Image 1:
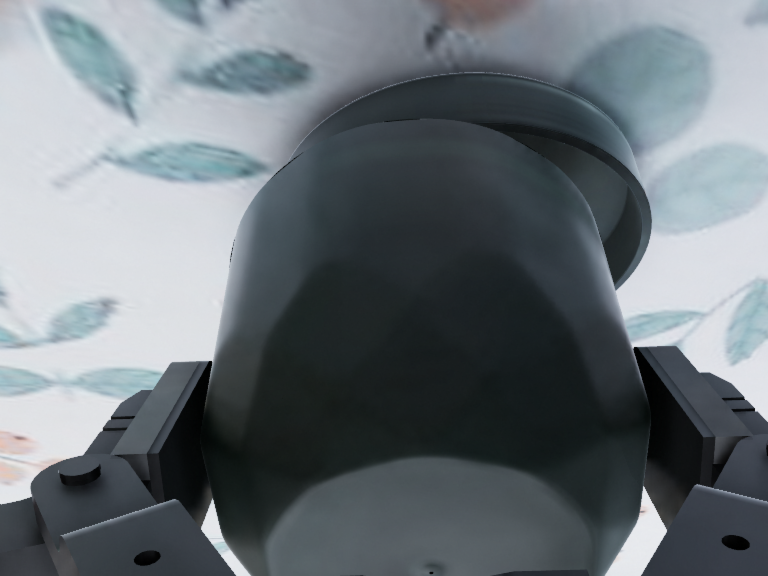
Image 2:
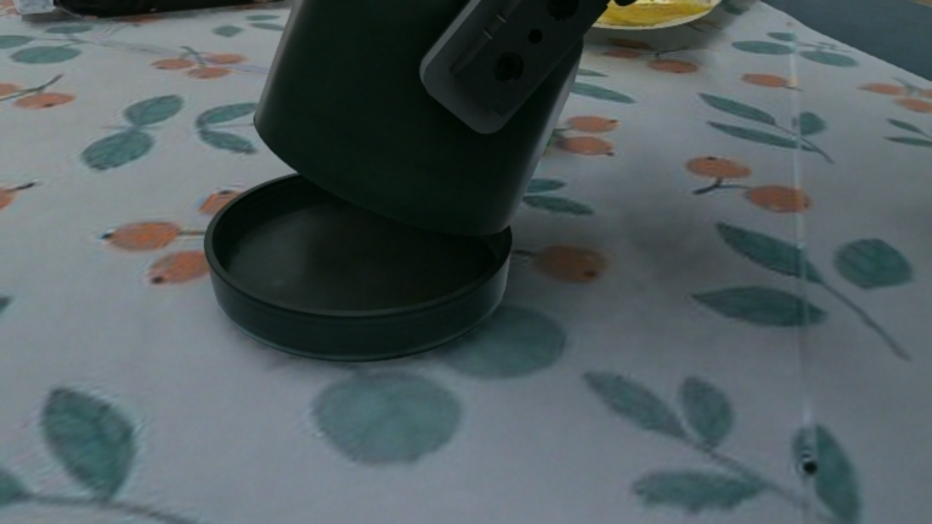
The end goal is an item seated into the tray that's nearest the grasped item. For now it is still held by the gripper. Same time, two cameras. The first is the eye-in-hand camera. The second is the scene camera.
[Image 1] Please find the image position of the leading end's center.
(416, 291)
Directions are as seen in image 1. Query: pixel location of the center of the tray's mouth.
(460, 256)
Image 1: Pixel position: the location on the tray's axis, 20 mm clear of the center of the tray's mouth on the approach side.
(467, 333)
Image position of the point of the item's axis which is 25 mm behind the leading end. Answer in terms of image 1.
(420, 371)
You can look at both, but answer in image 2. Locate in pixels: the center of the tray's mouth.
(362, 227)
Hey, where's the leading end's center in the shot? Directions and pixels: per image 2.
(389, 161)
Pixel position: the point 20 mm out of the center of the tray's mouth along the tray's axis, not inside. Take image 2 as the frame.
(360, 161)
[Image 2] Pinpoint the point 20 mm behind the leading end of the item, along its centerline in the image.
(415, 96)
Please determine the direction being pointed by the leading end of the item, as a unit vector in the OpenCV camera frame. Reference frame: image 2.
[-0.40, 0.82, 0.41]
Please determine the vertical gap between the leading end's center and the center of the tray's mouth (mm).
14.9
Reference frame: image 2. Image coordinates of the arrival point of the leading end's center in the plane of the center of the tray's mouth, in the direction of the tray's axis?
(390, 208)
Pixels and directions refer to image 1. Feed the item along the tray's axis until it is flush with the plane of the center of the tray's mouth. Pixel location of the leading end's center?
(413, 234)
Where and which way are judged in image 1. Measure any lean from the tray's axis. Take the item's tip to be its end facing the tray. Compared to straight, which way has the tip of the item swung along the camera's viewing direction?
Away from the camera
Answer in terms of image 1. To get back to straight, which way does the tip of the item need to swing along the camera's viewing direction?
Toward the camera
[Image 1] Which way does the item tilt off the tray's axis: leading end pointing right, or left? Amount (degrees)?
0.6 degrees left
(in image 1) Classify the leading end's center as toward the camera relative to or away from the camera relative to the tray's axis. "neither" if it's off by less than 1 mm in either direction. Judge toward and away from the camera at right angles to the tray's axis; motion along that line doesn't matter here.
Toward
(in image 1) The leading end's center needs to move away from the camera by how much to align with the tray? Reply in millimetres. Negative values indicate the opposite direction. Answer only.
9.7
